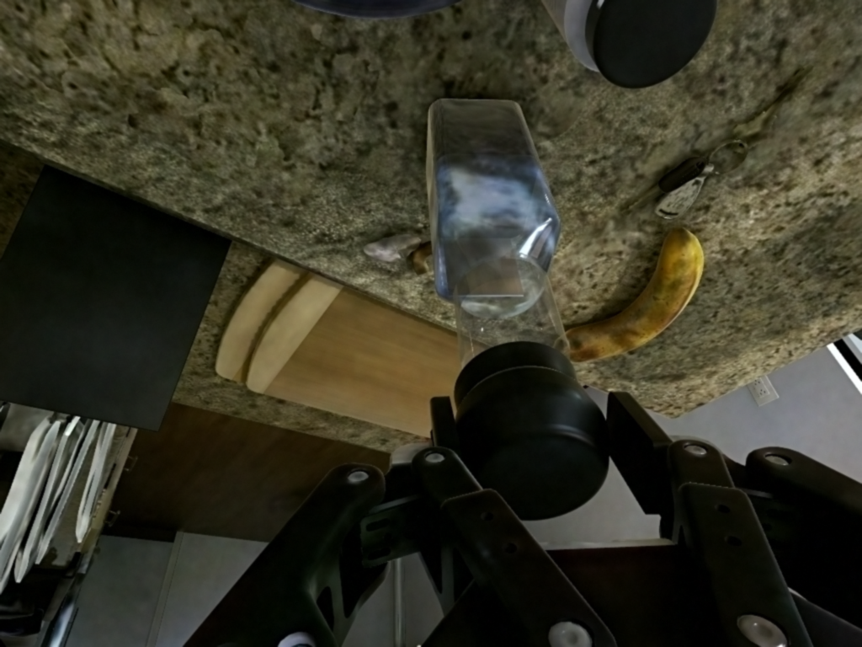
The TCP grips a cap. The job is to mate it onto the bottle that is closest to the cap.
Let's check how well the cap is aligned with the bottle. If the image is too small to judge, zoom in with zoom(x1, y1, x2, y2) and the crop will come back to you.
zoom(360, 260, 650, 550)
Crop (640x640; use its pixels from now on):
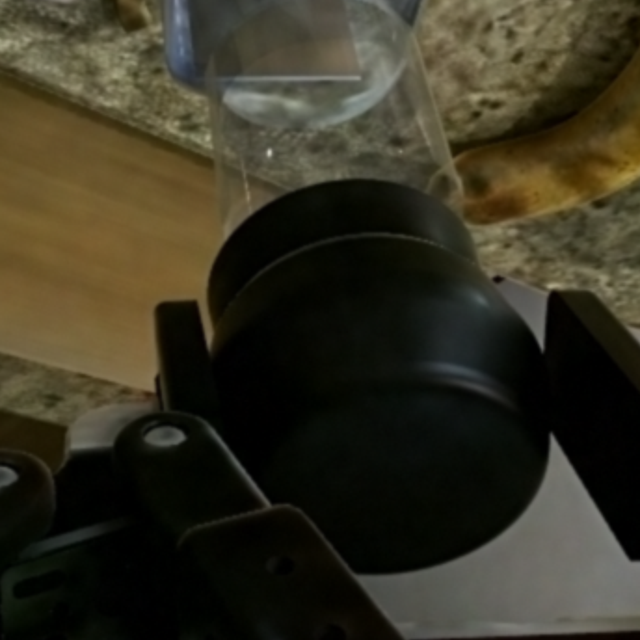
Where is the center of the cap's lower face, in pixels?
(342, 289)
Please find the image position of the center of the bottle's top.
(343, 233)
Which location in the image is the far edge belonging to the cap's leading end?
(363, 382)
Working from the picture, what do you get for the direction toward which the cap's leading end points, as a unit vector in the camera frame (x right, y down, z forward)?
[-0.02, -0.54, 0.84]
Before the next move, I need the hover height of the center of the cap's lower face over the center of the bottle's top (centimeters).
1.15
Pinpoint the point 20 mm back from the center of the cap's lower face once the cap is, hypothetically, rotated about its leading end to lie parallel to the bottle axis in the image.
(362, 394)
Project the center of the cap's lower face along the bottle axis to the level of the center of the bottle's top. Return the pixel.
(332, 235)
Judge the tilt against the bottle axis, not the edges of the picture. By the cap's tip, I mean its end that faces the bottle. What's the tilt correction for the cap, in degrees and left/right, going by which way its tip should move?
3° right
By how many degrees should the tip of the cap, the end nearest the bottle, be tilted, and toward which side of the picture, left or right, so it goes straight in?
3° to the right
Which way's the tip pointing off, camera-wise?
Away from the camera.
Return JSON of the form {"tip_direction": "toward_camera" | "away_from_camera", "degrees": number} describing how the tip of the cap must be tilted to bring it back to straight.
{"tip_direction": "toward_camera", "degrees": 17}
